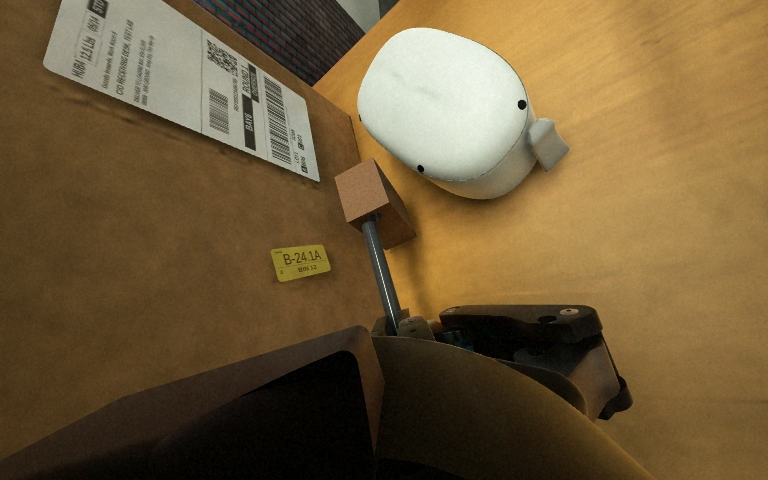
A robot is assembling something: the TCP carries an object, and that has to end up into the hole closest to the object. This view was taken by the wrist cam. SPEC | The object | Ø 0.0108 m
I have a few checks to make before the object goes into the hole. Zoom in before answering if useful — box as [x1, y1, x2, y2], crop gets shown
[310, 170, 410, 270]
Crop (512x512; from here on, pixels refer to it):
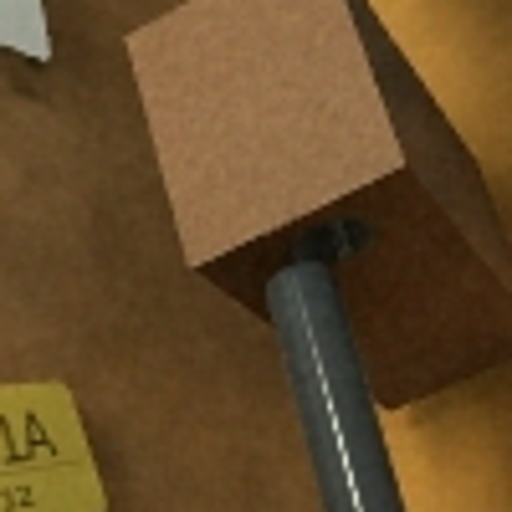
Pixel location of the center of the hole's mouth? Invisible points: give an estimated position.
(332, 243)
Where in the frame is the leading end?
(298, 277)
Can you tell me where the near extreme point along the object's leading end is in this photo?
(292, 259)
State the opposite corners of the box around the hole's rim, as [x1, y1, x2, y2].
[293, 220, 370, 264]
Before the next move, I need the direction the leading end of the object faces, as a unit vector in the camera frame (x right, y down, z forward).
[-0.26, -0.85, 0.46]
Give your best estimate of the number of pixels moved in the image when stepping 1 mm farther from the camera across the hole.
3.2
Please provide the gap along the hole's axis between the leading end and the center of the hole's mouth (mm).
2.7
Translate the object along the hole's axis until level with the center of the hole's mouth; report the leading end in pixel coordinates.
(294, 262)
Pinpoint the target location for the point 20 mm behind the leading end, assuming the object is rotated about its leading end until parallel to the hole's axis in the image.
(335, 394)
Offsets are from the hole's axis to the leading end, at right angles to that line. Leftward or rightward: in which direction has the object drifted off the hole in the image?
Leftward
